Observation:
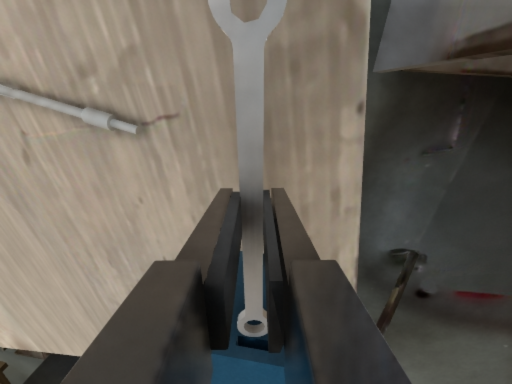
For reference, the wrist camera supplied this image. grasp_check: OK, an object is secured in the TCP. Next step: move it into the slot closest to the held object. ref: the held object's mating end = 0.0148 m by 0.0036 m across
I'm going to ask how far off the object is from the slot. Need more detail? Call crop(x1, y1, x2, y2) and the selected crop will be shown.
crop(170, 210, 320, 360)
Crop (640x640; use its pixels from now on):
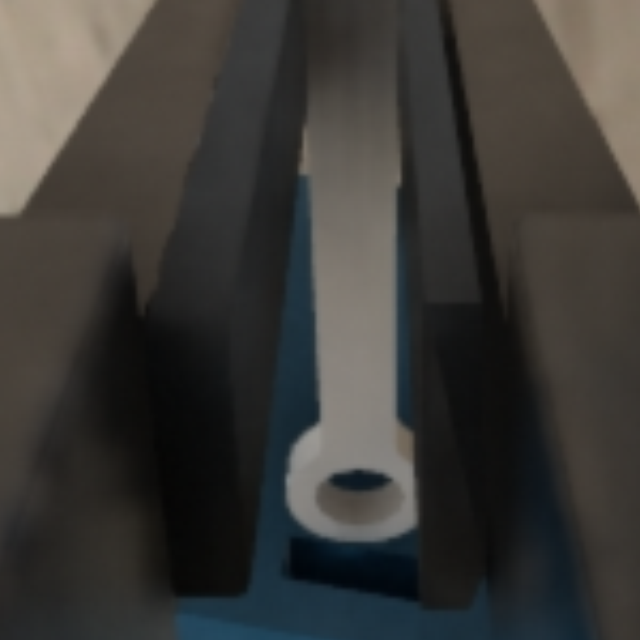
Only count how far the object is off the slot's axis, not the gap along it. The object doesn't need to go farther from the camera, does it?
No, it doesn't.
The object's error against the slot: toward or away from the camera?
Away
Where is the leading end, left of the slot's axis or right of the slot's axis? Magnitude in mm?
Right, 1 mm
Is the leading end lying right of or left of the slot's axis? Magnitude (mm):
Right, 1 mm
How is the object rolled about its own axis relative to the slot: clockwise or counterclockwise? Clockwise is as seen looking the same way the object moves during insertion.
Counterclockwise
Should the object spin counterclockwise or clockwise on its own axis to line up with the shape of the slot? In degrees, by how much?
Clockwise, 9 degrees
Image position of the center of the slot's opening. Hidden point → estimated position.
(355, 568)
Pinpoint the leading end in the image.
(360, 525)
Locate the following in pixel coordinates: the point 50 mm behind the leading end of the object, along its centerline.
(350, 154)
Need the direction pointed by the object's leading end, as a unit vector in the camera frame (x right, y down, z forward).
[0.01, 0.90, 0.44]
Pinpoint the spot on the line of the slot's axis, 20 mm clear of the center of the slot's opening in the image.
(355, 442)
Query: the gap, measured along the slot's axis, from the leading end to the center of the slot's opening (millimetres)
3 mm
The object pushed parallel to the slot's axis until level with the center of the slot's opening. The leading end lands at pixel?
(360, 541)
